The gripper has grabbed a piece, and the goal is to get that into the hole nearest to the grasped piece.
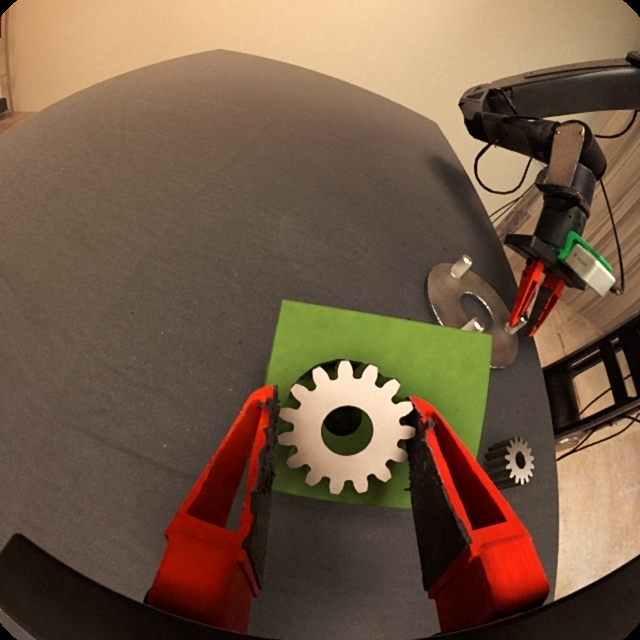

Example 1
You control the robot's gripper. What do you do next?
Swing the piece's back end 3 degrees up in the image, pivoting on its leading end. Then guide it straight in.
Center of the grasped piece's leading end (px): (342, 416)
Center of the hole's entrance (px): (341, 415)
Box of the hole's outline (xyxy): [285, 358, 397, 469]
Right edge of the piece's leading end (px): (397, 415)
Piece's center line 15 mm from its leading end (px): (344, 424)
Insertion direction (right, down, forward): [0.03, 0.21, 0.98]

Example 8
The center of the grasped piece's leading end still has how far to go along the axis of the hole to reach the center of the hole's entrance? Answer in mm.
Unclear from nearly end-on: about 0 to 12 mm. A side view would settle it.
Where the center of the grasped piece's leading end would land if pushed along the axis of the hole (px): (342, 416)
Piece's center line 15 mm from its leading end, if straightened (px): (344, 421)
